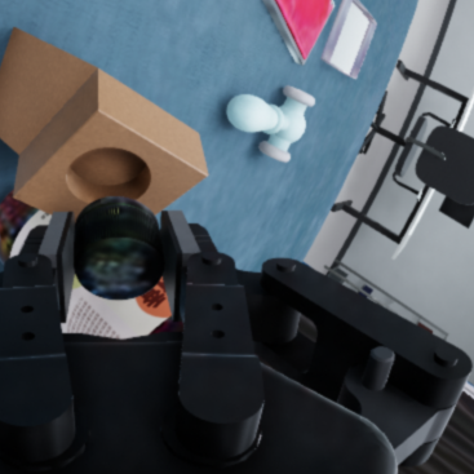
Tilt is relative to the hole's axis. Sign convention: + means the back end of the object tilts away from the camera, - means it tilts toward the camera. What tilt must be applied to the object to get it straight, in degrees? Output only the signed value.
+12

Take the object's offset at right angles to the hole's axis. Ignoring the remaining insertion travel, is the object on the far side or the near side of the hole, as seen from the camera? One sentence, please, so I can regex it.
It is on the near side.

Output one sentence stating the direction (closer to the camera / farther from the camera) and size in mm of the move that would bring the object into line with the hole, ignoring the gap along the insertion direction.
Move it 4 mm farther from the camera.

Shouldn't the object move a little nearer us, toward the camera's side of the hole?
No

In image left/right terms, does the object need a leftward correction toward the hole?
Yes

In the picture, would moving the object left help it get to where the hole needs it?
Yes
